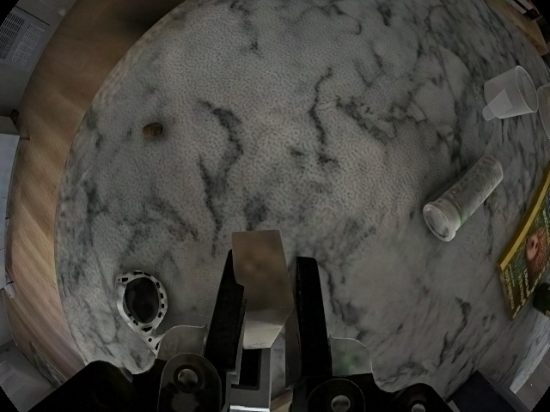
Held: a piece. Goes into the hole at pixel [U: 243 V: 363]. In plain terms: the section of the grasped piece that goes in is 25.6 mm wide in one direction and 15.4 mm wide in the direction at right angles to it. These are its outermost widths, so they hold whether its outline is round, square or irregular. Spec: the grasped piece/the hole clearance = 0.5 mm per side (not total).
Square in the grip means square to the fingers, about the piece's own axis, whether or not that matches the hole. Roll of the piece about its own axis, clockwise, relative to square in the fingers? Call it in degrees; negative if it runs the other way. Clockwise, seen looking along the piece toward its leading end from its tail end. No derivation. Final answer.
-12
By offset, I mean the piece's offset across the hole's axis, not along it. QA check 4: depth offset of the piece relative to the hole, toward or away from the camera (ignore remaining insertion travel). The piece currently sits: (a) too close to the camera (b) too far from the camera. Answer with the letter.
b
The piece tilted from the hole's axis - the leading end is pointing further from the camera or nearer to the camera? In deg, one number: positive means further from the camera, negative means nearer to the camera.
13
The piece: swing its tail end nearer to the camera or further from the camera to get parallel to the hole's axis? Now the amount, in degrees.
13° further
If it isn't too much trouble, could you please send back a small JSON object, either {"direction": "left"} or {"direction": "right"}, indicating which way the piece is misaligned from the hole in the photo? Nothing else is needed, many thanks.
{"direction": "right"}
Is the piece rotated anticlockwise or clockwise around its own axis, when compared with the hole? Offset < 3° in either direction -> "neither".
Anticlockwise
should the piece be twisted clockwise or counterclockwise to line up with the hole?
clockwise
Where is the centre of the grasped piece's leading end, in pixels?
(254, 327)
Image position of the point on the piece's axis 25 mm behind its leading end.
(254, 317)
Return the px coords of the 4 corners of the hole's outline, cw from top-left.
(232, 342), (259, 344), (256, 385), (227, 383)
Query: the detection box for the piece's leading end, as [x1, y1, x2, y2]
[239, 305, 270, 350]
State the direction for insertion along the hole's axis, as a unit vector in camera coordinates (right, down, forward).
[0.00, 0.82, 0.57]
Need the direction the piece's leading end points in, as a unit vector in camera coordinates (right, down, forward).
[-0.08, 0.68, 0.73]
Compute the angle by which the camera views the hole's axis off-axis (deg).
16
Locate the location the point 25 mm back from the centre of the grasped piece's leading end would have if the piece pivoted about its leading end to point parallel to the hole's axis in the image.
(250, 306)
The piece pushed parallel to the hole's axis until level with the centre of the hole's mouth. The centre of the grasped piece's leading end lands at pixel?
(255, 337)
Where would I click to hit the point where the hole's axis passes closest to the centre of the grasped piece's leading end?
(240, 357)
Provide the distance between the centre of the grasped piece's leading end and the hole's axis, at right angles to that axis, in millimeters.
19
